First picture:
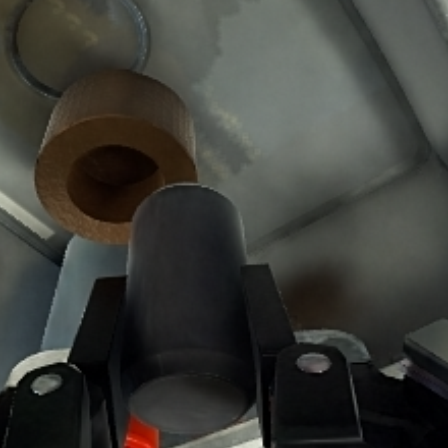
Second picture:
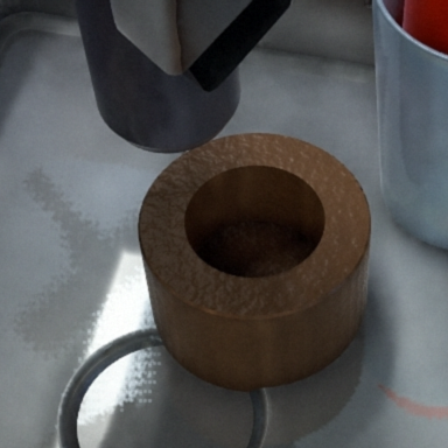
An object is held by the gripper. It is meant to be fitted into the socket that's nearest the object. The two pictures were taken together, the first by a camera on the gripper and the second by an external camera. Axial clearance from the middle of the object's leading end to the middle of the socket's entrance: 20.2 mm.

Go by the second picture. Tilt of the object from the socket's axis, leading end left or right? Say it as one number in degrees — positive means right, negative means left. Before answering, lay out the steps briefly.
Leading end at (171, 105)
10 mm back along its center line: (165, 71)
If it were straight, that would be at (166, 70)
The difference has a component of 0.7 px left
At about 5.33 px/mm, that's 0.7 / 5.33 = 0.1 mm
Its tail end leans asin(0.1 / 10) = 1° that way, so its leading end points right
Answer: 1
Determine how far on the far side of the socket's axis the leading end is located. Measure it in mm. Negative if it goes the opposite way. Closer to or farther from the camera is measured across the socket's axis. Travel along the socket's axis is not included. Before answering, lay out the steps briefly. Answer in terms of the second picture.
The second picture: leading end at (171, 105), socket at (254, 219)
The first picture: leading end at (186, 219), socket at (115, 186)
Let g be the gap along the axis, d the offset away from the second picture's camera, and s the offset to the right in the second picture
s ≈ -14.3 mm
In the second picture it looks 23.2 mm out along the axis: 0.6 g + 0.8 d + 0.04 s = 23.2
In the first picture it looks 18.9 mm across the axis (right is positive): 0.92 d - 0.39 s = 18.9
Solving: g = 20.3 mm, d = 14.5 mm
Answer: 14.5
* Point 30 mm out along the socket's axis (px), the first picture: (107, 260)
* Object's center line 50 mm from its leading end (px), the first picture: (188, 387)
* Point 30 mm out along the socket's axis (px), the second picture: (248, 121)
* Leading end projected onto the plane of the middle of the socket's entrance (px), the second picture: (179, 171)
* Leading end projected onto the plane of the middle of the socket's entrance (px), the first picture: (184, 173)
